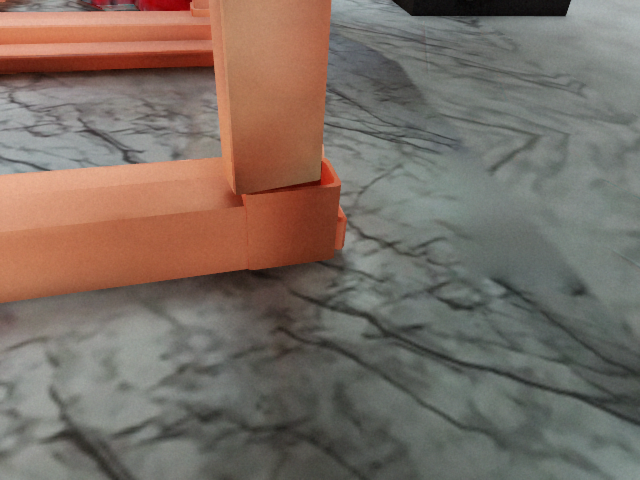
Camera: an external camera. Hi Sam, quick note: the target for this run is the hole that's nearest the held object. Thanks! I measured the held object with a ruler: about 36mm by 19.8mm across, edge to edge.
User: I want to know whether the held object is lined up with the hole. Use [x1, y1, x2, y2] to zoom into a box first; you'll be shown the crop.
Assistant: [180, 0, 540, 360]
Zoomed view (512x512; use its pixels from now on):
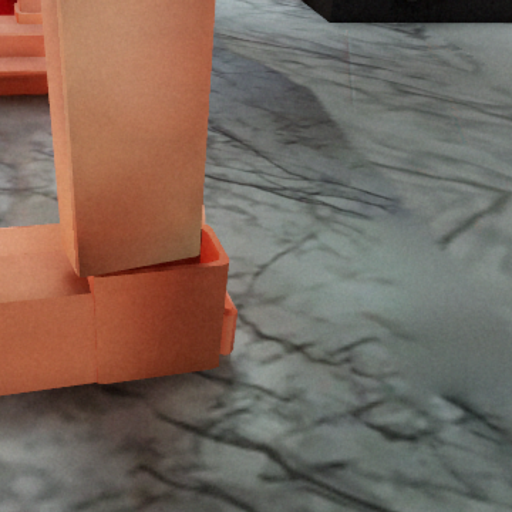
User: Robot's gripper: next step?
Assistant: Twist the held object 7.1° clockwise, as seen from its rear end. Move the held object 0.68 cm to the right and 0.35 cm away from the viewer. Then guide it straight in.
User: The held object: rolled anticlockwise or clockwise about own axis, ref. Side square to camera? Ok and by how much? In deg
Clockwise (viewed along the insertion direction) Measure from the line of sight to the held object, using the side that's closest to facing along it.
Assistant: Anticlockwise, 18.1°
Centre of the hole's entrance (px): (154, 248)
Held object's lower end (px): (130, 247)
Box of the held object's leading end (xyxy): [60, 220, 201, 278]
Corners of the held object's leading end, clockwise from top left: (60, 240), (176, 220), (201, 255), (78, 278)
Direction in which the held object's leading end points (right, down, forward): [-0.05, 0.76, 0.65]
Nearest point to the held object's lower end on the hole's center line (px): (154, 242)
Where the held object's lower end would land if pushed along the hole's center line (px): (130, 254)
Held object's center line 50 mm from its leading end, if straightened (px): (130, 69)
